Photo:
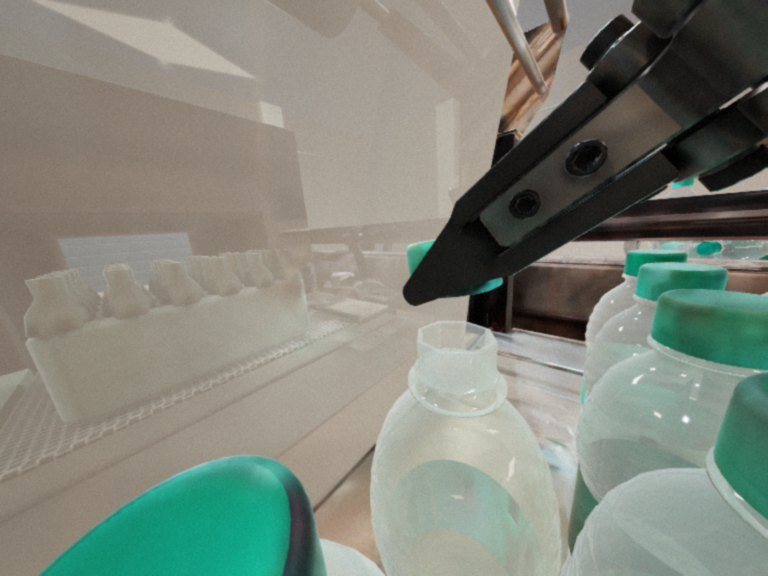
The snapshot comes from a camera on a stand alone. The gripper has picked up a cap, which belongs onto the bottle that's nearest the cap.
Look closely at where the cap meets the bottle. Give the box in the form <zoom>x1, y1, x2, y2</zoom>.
<zoom>380, 250, 510, 380</zoom>
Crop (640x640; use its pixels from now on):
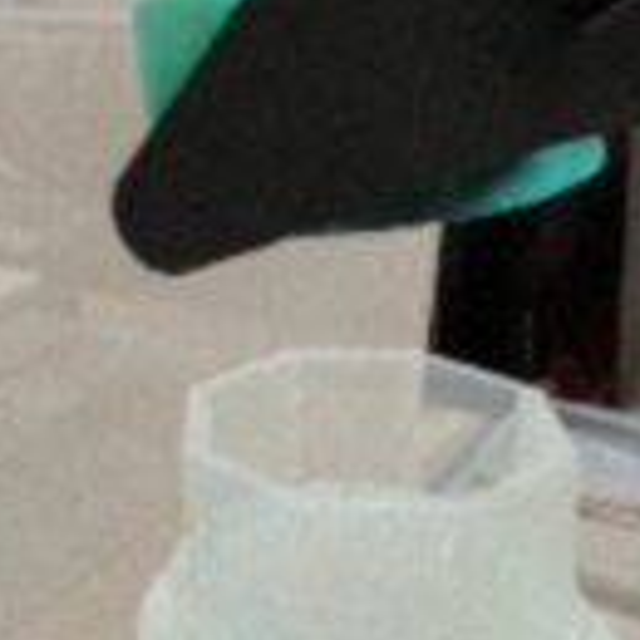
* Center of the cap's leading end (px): (369, 183)
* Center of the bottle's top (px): (366, 418)
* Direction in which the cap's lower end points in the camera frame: [0.17, 0.97, 0.17]
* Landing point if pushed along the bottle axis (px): (370, 348)
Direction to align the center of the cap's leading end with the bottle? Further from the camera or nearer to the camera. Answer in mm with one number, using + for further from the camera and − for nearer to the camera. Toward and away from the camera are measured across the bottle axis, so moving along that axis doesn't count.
-12
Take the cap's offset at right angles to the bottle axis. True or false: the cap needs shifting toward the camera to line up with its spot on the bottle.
True
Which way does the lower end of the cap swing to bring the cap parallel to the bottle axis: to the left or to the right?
Left
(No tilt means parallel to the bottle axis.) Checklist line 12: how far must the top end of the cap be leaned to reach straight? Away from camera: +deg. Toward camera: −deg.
-2°
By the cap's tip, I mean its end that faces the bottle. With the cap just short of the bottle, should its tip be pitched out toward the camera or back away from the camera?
Back away from the camera
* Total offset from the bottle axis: 12 mm
